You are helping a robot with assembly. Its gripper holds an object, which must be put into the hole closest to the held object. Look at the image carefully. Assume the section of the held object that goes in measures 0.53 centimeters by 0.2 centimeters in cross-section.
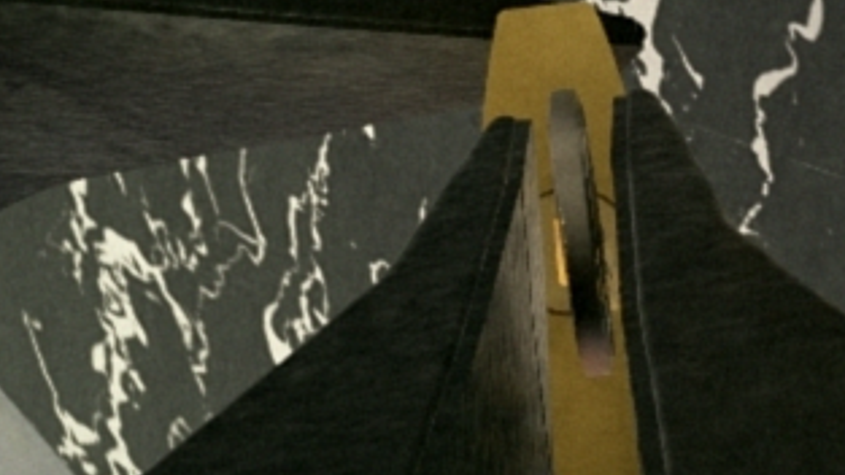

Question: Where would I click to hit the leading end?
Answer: (606, 289)
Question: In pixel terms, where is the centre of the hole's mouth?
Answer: (569, 250)
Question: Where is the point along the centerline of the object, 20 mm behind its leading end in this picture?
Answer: (593, 260)
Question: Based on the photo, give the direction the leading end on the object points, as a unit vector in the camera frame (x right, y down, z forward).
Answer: [0.01, 0.20, 0.98]
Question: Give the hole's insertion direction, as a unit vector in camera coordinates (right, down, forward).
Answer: [0.02, 0.30, 0.95]
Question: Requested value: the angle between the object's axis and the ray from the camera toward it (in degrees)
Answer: 7
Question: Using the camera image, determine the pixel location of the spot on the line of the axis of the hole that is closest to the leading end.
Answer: (559, 221)
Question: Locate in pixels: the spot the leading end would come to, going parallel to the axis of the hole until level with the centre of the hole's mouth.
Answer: (613, 314)
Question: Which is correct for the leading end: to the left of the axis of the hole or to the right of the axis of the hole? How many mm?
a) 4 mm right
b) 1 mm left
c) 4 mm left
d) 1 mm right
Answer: a
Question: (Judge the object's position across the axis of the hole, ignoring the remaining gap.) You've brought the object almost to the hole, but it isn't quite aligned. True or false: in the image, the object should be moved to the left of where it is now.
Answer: True
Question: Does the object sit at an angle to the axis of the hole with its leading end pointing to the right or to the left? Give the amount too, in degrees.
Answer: 1 deg left
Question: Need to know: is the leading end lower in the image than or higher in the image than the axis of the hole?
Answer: lower
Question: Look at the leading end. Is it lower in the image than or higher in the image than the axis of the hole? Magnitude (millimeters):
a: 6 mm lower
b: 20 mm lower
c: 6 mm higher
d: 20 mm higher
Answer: a
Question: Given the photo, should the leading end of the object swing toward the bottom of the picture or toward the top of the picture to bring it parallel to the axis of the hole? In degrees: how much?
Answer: 6 deg down
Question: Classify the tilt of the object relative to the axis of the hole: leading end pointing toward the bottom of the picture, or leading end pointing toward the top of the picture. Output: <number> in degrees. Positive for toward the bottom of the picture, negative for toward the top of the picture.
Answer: -6
